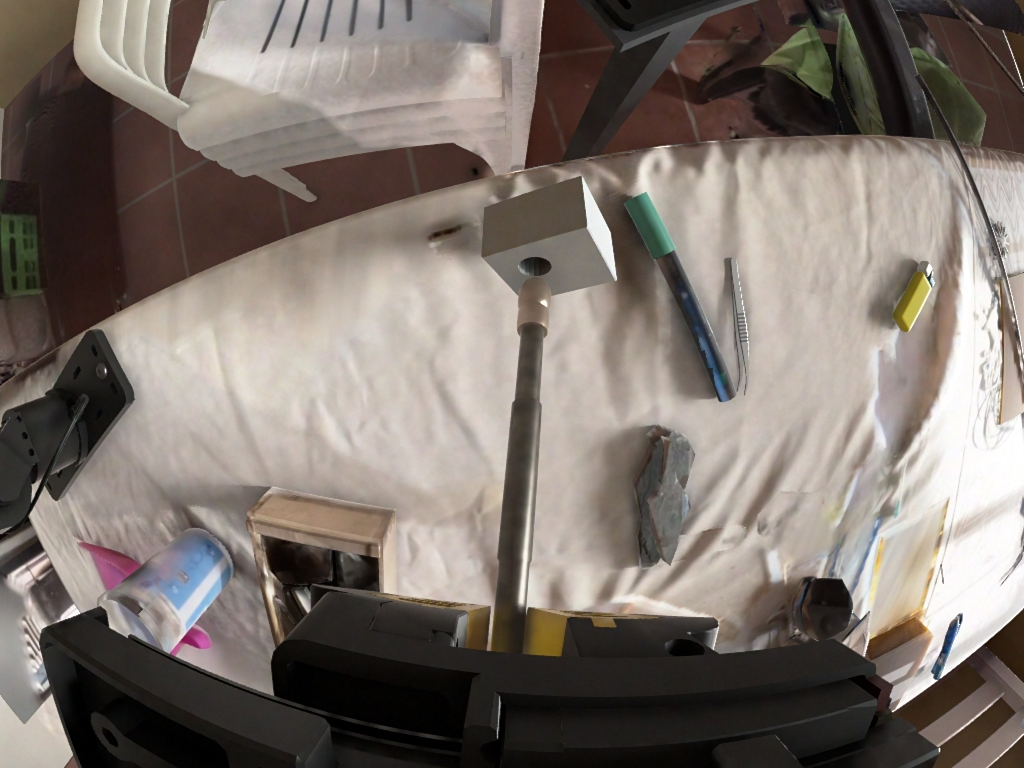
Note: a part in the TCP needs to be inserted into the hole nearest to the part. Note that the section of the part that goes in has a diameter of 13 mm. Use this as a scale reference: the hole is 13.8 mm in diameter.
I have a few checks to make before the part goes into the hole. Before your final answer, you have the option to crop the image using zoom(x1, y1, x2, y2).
zoom(460, 220, 640, 400)
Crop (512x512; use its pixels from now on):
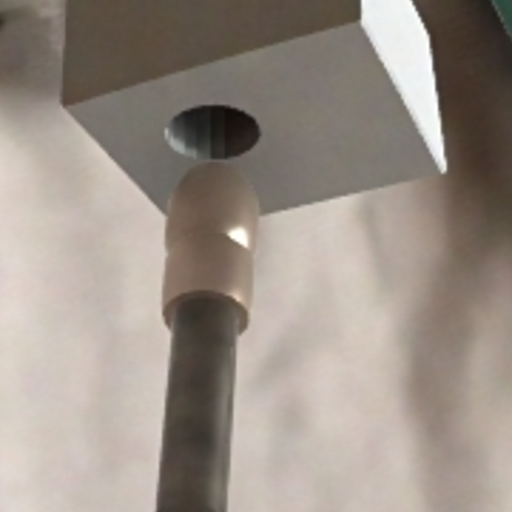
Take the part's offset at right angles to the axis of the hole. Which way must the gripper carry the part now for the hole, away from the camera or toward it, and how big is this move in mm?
Toward the camera, 3 mm.
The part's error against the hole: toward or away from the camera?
Away
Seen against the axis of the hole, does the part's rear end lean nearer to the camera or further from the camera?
nearer
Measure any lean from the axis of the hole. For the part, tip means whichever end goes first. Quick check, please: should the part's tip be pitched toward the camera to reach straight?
Yes
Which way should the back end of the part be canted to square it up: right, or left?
It should be canted right.
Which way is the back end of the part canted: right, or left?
It's canted left.
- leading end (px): (215, 181)
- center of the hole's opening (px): (213, 133)
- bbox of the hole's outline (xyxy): [165, 105, 260, 160]
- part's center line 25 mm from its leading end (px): (206, 314)
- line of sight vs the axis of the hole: 54 degrees
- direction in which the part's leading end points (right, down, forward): [0.08, -0.84, 0.53]
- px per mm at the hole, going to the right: 6.8
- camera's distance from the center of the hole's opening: 19.2 cm
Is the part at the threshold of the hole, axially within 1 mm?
no
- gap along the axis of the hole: 7 mm
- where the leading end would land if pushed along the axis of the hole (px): (214, 145)
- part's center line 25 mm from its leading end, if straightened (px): (218, 333)
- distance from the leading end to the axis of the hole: 3 mm
